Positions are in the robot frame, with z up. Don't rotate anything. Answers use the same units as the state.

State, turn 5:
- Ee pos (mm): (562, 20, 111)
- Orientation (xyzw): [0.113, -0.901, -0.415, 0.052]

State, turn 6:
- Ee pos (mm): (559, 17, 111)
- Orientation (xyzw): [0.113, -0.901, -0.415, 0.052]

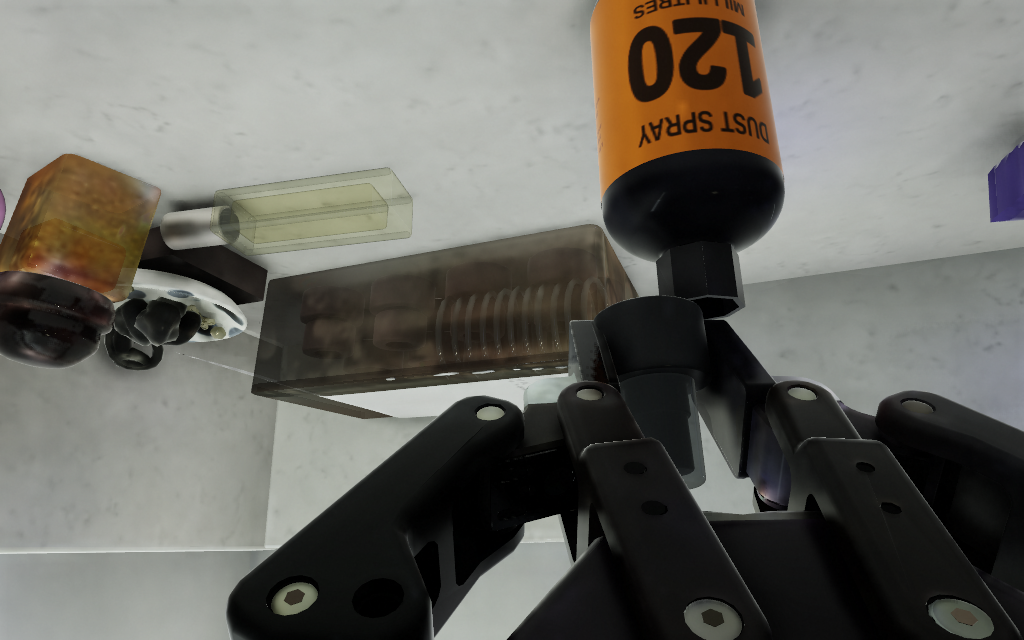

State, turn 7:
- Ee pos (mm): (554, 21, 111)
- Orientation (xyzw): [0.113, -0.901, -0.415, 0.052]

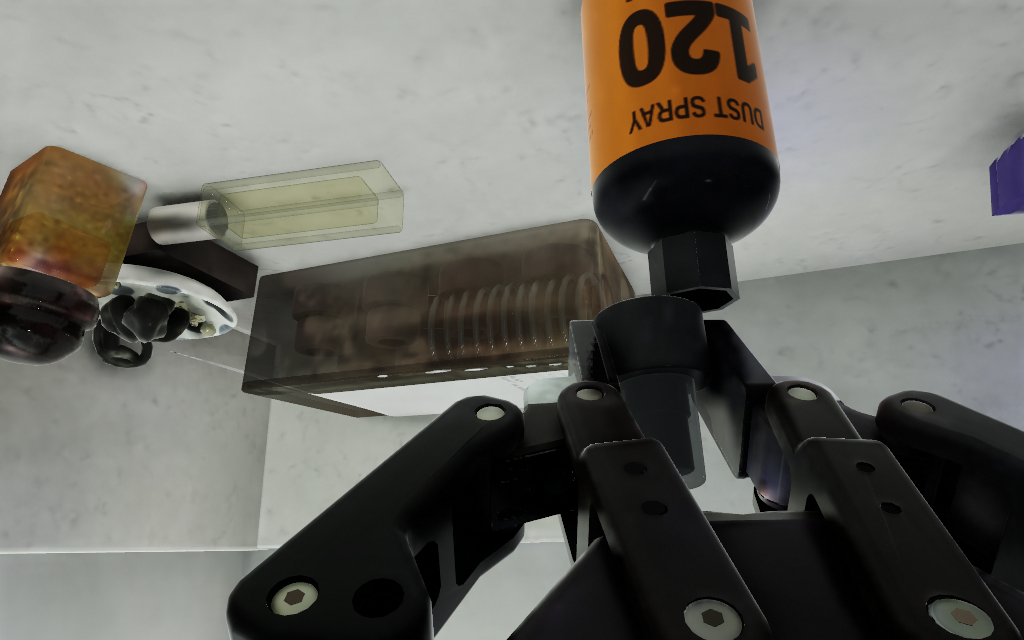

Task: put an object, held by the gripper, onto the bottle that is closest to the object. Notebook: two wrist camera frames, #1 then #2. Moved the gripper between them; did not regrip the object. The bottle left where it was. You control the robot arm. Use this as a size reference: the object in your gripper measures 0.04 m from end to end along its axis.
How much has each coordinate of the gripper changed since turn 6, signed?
(-5, 4, 0)
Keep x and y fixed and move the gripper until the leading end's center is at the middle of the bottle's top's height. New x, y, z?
(554, 21, 106)
